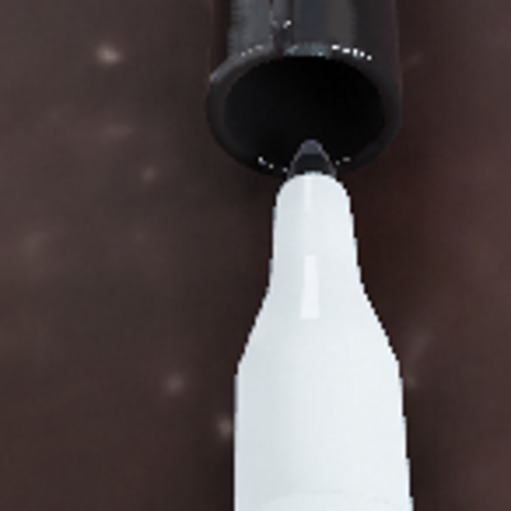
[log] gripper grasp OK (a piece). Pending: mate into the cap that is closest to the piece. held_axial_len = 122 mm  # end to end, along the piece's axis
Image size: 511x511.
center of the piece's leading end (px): (310,144)
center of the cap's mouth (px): (304,116)
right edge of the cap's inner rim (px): (383,116)
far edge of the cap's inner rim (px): (304,171)
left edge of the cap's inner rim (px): (224,116)
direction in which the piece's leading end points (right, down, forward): [-0.04, -0.70, 0.72]
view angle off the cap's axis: 46°
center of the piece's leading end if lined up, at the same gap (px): (304,117)
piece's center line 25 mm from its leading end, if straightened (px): (313,505)
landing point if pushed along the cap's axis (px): (310,143)
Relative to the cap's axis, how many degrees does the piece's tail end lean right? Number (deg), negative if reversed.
1
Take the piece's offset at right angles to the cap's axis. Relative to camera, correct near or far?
Near
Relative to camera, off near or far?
Far
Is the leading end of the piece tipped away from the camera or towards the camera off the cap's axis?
away
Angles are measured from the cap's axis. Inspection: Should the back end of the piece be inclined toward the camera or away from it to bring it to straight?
The back end should be inclined 11° away from the camera.
